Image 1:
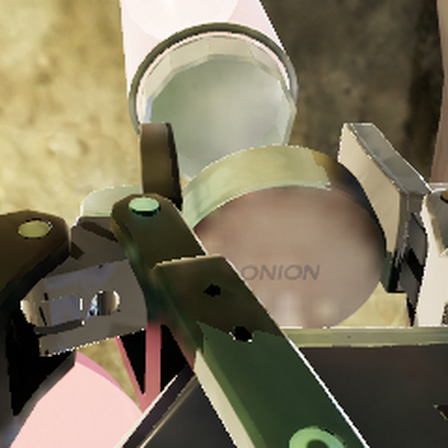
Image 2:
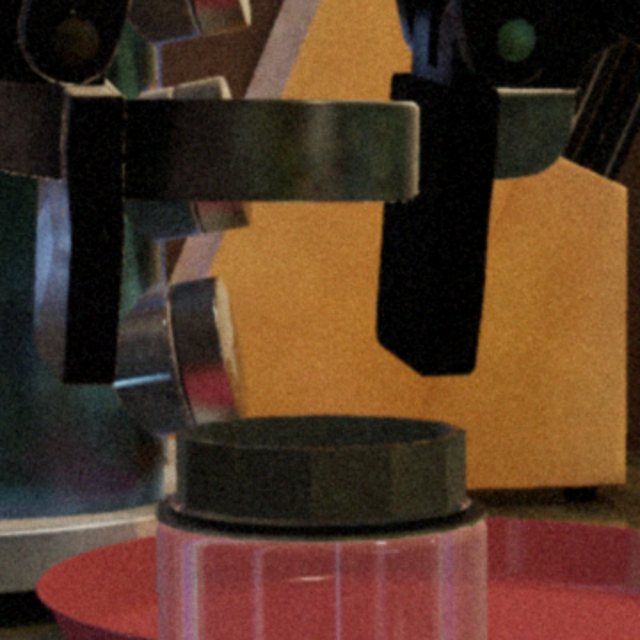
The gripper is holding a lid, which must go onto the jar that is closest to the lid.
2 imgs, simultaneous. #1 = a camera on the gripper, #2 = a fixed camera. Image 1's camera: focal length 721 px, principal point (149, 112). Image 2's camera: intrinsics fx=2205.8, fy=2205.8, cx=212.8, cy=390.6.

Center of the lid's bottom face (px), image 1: (267, 229)
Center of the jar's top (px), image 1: (219, 122)
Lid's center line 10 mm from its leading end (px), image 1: (276, 261)
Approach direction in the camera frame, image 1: [-0.07, -0.52, 0.85]
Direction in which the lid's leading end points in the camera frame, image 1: [-0.05, -0.51, 0.86]
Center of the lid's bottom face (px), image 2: (251, 199)
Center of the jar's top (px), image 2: (319, 430)
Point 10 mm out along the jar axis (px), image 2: (318, 354)
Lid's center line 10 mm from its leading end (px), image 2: (252, 122)
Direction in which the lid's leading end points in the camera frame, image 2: [0.00, 0.99, 0.10]
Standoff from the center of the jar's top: 30 mm
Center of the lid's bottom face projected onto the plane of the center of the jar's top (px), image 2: (255, 425)
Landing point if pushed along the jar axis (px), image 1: (242, 150)
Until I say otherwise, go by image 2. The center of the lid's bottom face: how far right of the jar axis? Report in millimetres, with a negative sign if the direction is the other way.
-8
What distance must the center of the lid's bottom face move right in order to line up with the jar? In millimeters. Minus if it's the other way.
8
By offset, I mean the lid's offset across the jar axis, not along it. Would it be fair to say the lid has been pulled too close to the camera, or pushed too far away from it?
pushed
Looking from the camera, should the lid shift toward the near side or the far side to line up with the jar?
Near side
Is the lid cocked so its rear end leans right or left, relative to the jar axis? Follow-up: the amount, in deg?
Right, 1 degree
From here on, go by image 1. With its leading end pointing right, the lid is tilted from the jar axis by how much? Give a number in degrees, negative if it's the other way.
1
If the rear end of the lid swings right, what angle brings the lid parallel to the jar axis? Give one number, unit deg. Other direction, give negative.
1
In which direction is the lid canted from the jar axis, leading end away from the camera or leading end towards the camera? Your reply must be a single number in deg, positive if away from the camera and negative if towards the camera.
1
